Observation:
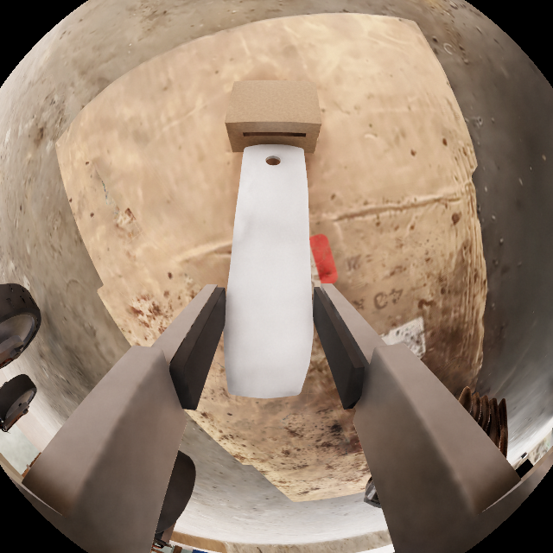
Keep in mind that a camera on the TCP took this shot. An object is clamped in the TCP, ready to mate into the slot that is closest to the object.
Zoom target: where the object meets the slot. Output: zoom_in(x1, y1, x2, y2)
zoom_in(90, 80, 420, 410)
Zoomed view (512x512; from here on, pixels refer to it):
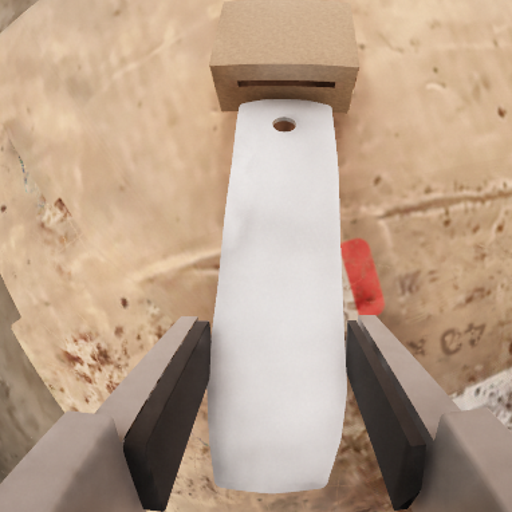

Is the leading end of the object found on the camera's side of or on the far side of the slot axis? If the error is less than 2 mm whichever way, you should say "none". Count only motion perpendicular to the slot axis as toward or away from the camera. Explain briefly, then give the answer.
Leading end at (286, 101), slot at (286, 83)
Gap along the axis ≈ 2.9 mm
Pushed straight in, it lands at (287, 95)
Its miss has a component of 12.1 px away from the camera
Scale that way ≈ 1.79 px/mm
Offset = 12.1 / 1.79 = 6.8 mm
Final answer: Far side

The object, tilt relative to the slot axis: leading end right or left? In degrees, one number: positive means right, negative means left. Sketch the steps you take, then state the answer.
Leading end at (286, 101)
50 mm back along its center line: (282, 207)
If it were straight, that would be at (283, 226)
The difference has a component of 1.7 px left
At about 3.44 px/mm, that's 1.7 / 3.44 = 0.5 mm
Its rear end leans asin(0.5 / 50) = 1° that way, so its leading end points right
Final answer: 1

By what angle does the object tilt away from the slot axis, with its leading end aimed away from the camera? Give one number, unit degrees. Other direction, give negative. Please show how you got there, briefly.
If it were straight, the object would be seen about 49° from end-on
It's seen about 36° from end-on
Its rear end leans 49 - 36 = 13° towards the camera, so its leading end points away from the camera
Final answer: 13
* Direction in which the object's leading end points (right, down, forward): [0.02, -0.93, 0.37]
